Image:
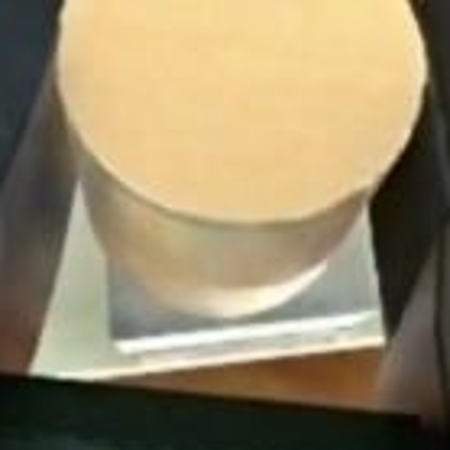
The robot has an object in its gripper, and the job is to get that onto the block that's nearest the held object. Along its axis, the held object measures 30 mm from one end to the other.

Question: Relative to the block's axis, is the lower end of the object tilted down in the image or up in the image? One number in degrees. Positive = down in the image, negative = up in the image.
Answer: 5.3
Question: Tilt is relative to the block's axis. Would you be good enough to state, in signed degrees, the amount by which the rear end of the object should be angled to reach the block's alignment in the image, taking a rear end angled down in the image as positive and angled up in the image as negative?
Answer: +5.3°
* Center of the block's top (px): (232, 195)
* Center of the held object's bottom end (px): (218, 177)
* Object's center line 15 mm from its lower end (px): (228, 120)
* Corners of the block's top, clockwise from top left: (98, 90), (336, 71), (383, 312), (107, 344)
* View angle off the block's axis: 15.0°
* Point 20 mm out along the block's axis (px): (246, 142)
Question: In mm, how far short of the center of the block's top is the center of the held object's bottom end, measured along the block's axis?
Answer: Unclear when looking along the axis: about 1 to 12 mm. A side view would help.
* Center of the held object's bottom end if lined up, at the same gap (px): (237, 178)
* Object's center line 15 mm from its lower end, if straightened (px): (226, 133)
